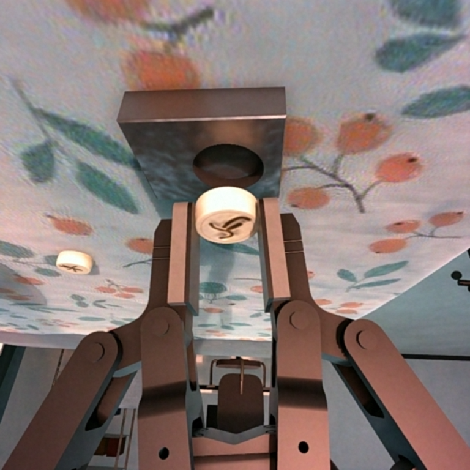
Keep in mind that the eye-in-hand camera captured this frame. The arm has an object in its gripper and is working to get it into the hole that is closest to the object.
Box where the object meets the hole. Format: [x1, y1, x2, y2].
[150, 110, 290, 250]
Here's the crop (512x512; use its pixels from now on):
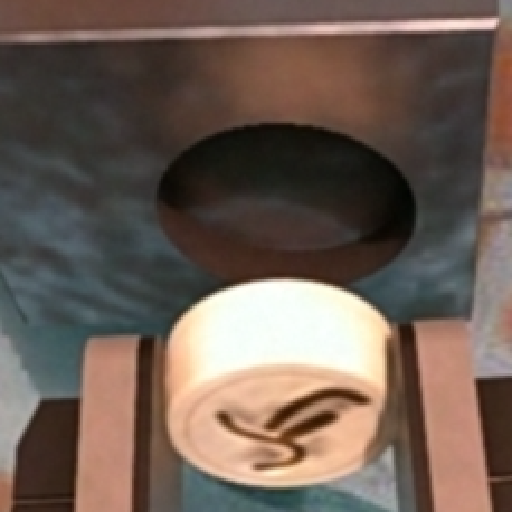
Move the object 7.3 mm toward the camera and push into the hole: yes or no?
No. Swing the object's rear end 4° left and 5° away from the camera, pivoting on its leading end. Then make that move, and slide it straight in.
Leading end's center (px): x=281, y=351
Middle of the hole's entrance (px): x=285, y=216
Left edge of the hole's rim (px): x=155, y=207
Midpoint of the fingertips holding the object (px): x=284, y=429
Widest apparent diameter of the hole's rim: 261 px
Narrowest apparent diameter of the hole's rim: 167 px
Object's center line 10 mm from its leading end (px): x=283, y=429
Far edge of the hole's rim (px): x=281, y=291
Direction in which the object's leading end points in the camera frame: [-0.04, -0.85, 0.53]
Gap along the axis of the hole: 12.4 mm
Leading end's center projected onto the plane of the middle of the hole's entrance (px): x=286, y=258
